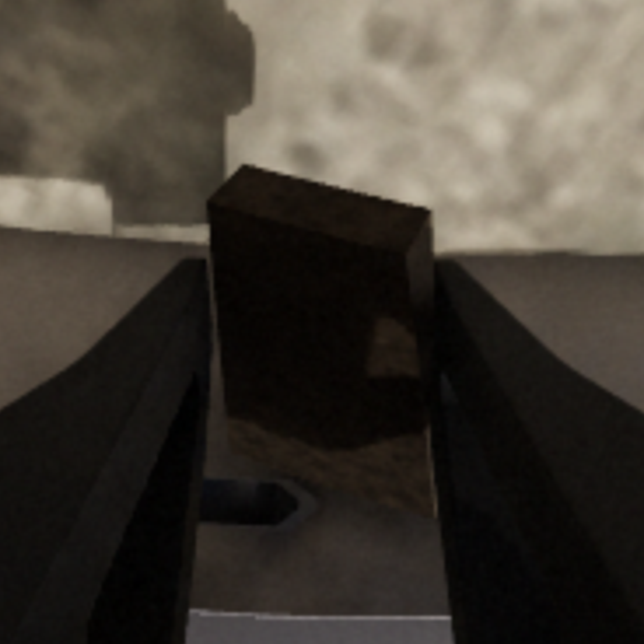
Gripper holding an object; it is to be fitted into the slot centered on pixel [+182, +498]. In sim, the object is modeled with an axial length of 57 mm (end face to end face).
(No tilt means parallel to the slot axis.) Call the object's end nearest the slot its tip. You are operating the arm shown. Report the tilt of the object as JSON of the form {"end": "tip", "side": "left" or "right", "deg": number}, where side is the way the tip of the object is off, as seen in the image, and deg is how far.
{"end": "tip", "side": "right", "deg": 3.9}
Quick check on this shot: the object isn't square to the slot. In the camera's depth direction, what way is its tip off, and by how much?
Toward the camera, 3.8°
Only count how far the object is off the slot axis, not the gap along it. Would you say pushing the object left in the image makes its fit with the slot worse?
No
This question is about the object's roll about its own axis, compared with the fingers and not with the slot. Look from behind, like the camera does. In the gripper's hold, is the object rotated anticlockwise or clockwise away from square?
It's rotated clockwise by 23.9 degrees.
